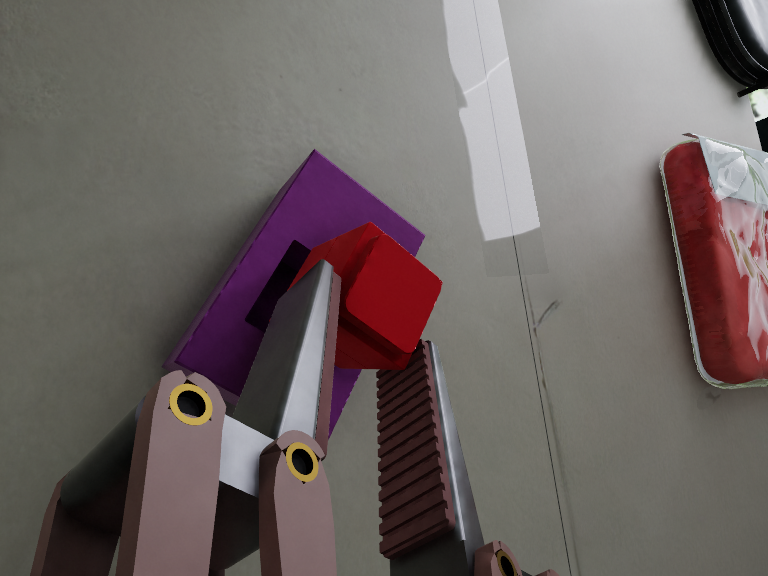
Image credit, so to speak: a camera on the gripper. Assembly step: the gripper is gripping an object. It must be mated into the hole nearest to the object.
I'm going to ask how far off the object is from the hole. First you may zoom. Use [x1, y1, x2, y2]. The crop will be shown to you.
[230, 210, 460, 440]
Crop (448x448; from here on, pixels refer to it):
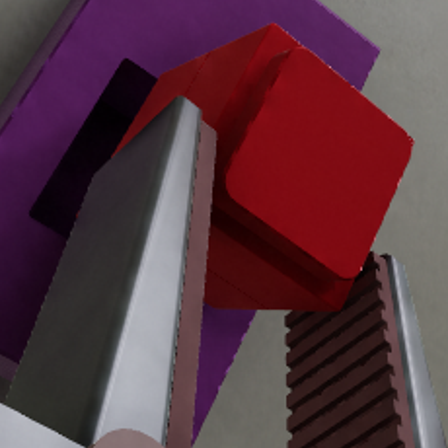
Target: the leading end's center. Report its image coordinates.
(189, 191)
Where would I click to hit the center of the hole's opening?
(158, 183)
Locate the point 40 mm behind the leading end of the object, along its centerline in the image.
(313, 165)
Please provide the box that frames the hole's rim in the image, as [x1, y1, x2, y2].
[26, 56, 271, 313]
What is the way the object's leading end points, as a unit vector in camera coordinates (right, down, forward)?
[-0.56, 0.13, 0.82]
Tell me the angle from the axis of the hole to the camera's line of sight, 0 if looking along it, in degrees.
22°
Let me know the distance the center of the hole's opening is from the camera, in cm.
17.3 cm
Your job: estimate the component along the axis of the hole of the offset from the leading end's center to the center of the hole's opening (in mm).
4.8 mm
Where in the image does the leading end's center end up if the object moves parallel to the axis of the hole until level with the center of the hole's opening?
(179, 194)
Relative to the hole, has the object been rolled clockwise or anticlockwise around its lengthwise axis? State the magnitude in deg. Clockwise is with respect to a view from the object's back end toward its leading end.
0°
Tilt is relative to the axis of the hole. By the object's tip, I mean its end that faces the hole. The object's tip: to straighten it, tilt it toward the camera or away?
Away, by 3°.
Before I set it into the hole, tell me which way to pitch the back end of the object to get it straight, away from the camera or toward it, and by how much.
Toward the camera by 3°
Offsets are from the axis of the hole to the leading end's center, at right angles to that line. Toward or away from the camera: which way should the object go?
Toward the camera
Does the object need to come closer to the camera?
Yes.
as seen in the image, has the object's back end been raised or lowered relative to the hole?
it's been lowered.
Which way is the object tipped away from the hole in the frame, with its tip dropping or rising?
rising
